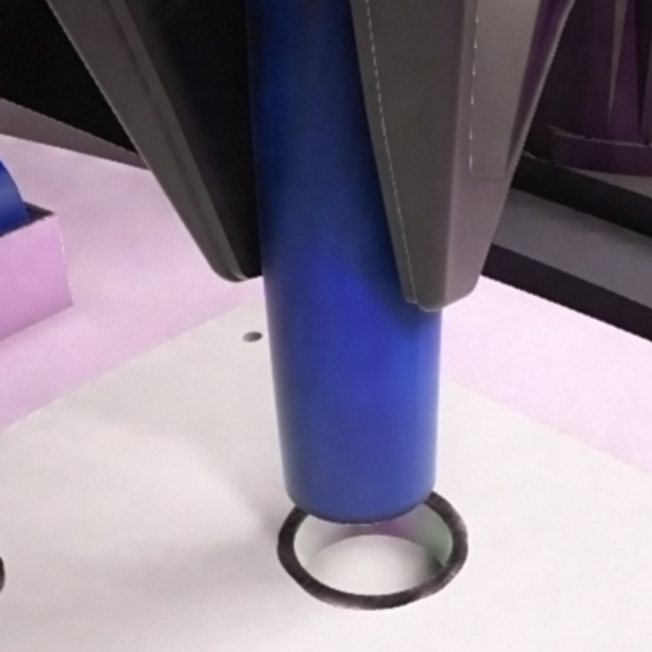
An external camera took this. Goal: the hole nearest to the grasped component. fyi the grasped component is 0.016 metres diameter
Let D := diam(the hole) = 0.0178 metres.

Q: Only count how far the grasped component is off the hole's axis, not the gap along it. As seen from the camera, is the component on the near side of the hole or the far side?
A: near

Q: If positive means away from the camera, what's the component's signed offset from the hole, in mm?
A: -1.7 mm

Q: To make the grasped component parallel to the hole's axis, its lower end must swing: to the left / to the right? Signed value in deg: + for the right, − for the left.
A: -1

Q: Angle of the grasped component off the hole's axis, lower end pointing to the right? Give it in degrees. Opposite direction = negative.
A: 1
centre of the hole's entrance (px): (373, 537)
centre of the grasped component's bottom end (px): (359, 477)
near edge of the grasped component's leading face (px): (360, 529)
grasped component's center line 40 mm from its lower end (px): (350, 91)
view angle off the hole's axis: 48 degrees
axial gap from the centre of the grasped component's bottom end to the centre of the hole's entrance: 10.1 mm
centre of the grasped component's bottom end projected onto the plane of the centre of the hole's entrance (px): (361, 547)
